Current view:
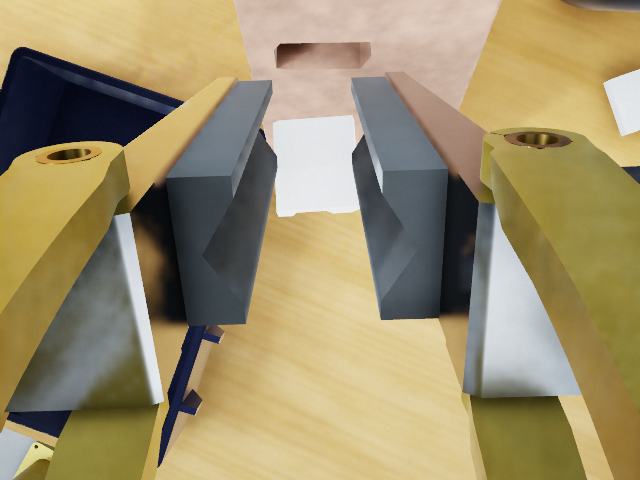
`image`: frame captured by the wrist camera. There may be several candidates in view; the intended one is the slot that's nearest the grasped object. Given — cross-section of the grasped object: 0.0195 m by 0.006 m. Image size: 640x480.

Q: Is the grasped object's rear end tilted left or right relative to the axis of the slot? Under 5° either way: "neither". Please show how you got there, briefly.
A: Leading end at [313, 123]
20 mm back along its center line: [318, 203]
If it were straight, that would be at [313, 199]
The difference has a component of 4.7 px right
At about 4.3 px/mm, that's 4.7 / 4.3 = 1.1 mm
Its rear end leans asin(1.1 / 20) = 3° that way, so its leading end points left
Answer: neither
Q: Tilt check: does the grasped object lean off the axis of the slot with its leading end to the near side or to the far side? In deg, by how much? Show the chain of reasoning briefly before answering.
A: If it were straight, the grasped object would be seen about 60° from end-on
It's seen about 67° from end-on
Its rear end leans 67 - 60 = 7° to the far side, so its leading end points to the near side
Answer: 7° to the near side
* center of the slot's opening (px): [322, 56]
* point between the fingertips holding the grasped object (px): [313, 125]
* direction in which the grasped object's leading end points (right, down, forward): [-0.06, -0.98, 0.20]
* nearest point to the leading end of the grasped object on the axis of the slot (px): [323, 121]
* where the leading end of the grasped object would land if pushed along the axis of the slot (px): [313, 58]
